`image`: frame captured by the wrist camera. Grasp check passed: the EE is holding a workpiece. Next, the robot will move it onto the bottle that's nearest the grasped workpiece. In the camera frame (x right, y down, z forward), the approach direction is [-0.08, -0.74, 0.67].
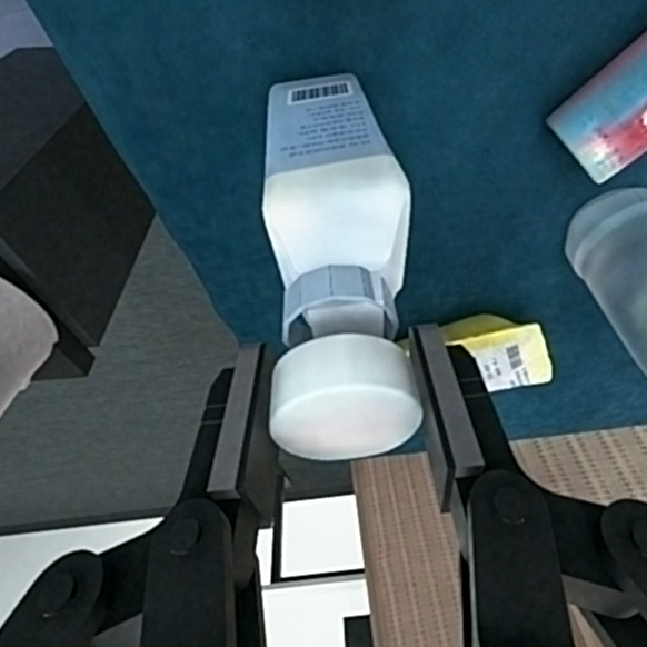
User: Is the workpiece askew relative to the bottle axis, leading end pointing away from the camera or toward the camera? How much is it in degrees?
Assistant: 3 degrees away
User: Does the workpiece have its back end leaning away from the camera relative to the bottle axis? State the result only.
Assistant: no
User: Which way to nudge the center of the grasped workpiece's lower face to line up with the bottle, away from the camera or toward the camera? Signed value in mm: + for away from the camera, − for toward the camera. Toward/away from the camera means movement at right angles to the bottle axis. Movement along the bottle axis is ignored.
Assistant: -2.1
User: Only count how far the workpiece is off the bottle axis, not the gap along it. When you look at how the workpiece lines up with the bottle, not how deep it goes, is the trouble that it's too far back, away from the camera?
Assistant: Yes
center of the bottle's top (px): x=341, y=333
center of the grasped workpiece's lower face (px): x=343, y=377
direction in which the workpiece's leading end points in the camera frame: [-0.07, -0.70, 0.71]
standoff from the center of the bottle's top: 12.3 mm
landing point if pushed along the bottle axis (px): x=339, y=337
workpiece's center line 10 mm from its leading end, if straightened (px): x=346, y=414
